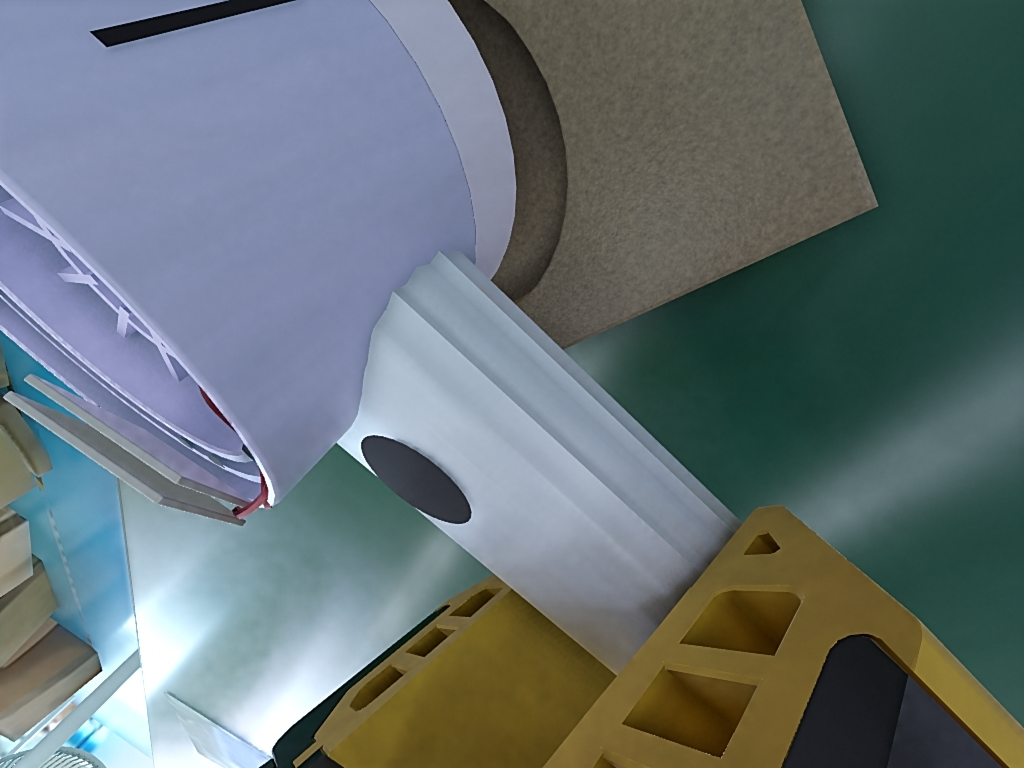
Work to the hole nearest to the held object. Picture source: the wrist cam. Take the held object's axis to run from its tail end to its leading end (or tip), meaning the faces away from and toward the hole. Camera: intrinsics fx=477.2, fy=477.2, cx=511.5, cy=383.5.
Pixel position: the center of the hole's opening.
(407, 182)

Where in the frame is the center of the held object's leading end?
(364, 150)

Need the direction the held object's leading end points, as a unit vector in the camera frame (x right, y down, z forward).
[0.48, -0.66, 0.59]

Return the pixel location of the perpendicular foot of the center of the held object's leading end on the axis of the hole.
(368, 194)

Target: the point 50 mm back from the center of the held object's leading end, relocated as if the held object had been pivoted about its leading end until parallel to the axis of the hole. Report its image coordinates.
(50, 204)

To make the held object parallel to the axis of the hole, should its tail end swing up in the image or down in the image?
up

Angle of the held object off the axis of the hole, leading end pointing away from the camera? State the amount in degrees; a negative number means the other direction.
-12

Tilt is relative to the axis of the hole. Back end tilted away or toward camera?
away

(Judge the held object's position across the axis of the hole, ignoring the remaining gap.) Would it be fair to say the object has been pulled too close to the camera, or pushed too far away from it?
pulled

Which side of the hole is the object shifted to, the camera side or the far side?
The camera side, 2 mm.
